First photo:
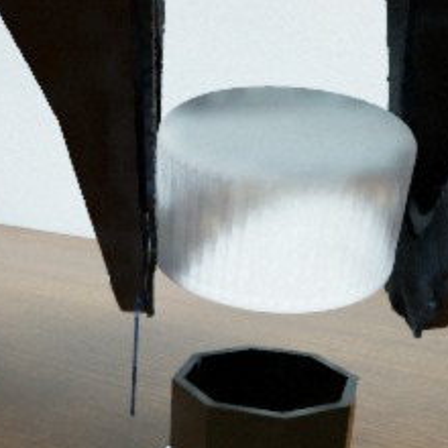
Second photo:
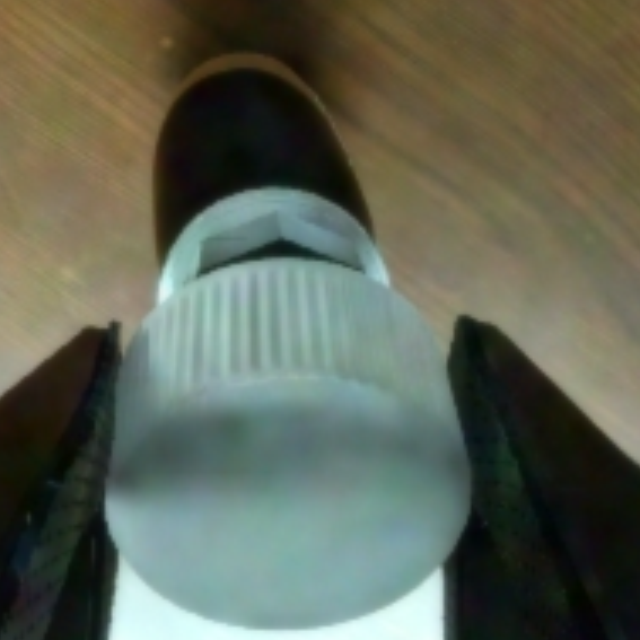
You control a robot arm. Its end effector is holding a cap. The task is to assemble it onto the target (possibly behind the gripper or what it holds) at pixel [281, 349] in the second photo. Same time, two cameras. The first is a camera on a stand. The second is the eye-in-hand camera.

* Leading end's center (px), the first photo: (268, 249)
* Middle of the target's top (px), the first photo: (266, 377)
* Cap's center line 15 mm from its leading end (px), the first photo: (284, 135)
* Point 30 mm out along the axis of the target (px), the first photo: (286, 148)
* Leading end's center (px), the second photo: (282, 399)
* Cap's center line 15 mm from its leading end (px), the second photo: (289, 512)
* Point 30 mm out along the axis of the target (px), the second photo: (299, 478)
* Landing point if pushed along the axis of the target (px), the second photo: (274, 336)
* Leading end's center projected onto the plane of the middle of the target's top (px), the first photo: (258, 373)

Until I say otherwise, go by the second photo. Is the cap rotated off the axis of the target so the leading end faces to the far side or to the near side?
Near side

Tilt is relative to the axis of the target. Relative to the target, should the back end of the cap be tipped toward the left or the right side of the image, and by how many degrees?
Toward the right side, 2 degrees

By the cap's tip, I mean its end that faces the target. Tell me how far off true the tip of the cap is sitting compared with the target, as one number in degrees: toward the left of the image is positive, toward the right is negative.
-2°

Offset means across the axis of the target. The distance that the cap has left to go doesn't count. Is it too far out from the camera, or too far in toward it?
Too far in toward the camera, 1.6 mm.

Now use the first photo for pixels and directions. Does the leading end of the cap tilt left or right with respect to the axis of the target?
Left

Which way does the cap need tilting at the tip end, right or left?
Right
